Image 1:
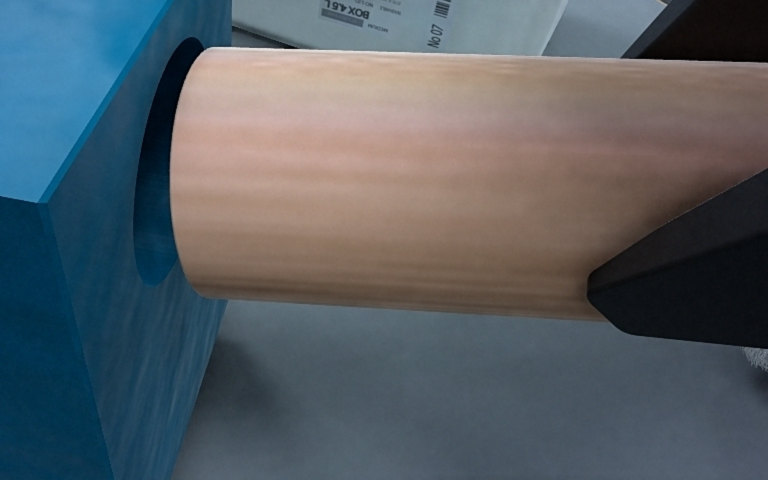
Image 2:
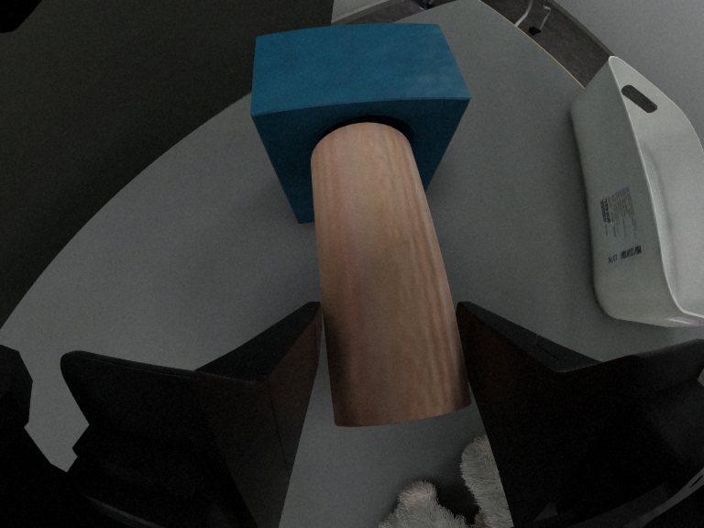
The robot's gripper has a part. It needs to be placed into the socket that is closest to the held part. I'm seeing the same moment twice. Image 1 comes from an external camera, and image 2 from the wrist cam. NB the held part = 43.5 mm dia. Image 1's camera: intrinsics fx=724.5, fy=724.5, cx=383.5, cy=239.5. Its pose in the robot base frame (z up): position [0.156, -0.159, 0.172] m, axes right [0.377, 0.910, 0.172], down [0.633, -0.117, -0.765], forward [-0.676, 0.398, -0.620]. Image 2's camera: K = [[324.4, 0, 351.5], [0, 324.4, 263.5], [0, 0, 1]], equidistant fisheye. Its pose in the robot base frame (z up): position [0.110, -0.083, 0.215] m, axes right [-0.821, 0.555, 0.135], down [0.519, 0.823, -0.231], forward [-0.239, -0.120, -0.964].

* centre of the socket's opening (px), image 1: (177, 164)
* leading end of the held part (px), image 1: (216, 174)
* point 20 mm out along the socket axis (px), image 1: (286, 184)
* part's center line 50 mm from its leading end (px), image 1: (502, 187)
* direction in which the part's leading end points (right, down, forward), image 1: [-0.99, -0.05, 0.09]
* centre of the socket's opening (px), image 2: (365, 146)
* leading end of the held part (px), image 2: (361, 159)
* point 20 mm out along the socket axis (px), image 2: (372, 185)
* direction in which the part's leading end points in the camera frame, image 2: [-0.12, -0.91, 0.40]
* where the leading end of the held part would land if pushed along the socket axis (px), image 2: (359, 144)
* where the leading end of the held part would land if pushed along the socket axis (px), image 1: (171, 166)
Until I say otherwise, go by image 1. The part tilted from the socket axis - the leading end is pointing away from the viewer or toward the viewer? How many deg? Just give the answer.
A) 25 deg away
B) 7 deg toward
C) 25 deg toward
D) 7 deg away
D
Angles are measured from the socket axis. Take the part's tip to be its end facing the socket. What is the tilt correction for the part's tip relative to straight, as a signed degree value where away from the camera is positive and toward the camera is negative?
-7°
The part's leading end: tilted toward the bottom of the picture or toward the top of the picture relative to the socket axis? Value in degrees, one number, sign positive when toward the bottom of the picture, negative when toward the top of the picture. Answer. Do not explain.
8
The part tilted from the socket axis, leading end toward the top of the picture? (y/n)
no
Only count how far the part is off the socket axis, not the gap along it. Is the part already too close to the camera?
Yes
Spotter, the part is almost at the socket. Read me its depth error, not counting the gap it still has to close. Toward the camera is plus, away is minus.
+4 mm
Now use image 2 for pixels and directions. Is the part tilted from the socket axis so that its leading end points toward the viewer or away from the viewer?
away
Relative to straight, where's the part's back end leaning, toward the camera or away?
It's leaning toward the camera.
